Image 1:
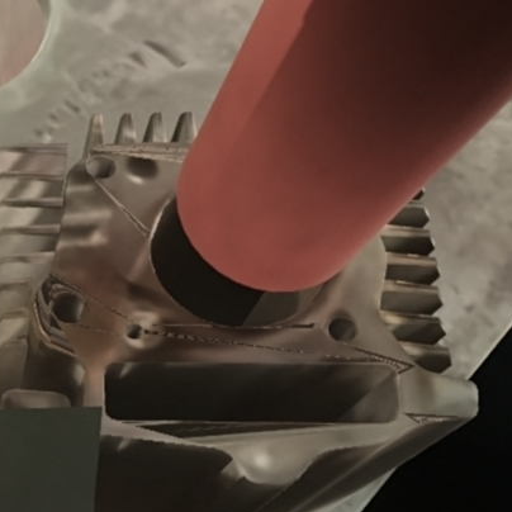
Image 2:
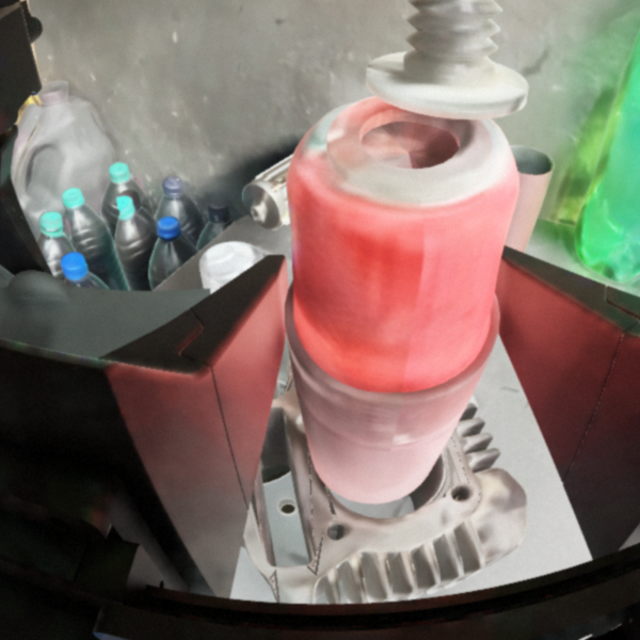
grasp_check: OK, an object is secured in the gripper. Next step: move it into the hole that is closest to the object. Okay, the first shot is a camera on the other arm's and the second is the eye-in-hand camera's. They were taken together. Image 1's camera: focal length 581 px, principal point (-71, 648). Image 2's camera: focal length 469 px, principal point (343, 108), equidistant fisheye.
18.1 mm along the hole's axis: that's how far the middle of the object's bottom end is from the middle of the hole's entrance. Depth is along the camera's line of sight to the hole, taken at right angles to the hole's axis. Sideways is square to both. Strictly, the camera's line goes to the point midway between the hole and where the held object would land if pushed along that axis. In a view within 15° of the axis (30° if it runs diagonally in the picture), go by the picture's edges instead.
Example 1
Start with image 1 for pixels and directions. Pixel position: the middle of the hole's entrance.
(240, 248)
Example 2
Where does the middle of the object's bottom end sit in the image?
(271, 202)
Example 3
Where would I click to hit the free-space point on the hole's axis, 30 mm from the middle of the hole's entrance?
(307, 130)
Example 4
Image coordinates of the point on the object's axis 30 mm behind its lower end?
(372, 61)
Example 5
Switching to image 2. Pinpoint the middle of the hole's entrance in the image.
(383, 465)
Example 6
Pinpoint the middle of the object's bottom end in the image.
(373, 447)
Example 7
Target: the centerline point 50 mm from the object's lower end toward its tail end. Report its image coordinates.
(381, 394)
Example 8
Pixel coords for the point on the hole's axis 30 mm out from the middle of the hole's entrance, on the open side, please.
(392, 436)
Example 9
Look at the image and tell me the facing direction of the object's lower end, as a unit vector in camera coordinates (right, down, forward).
[0.00, 0.87, 0.50]
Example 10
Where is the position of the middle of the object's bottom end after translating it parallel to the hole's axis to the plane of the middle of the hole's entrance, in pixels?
(369, 464)
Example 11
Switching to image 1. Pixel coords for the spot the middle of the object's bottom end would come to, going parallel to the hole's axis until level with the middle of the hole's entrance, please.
(234, 265)
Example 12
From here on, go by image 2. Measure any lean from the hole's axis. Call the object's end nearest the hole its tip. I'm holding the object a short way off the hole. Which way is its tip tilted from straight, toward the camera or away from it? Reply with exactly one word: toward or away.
away
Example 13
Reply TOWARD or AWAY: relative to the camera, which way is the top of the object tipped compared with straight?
TOWARD
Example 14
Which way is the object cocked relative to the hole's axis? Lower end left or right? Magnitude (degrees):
right, 1°
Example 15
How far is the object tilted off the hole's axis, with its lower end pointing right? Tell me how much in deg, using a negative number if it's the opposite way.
+1
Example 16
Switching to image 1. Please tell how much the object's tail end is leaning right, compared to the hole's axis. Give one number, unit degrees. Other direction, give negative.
+6
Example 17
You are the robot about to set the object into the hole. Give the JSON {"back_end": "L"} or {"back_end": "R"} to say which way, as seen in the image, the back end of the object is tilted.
{"back_end": "R"}
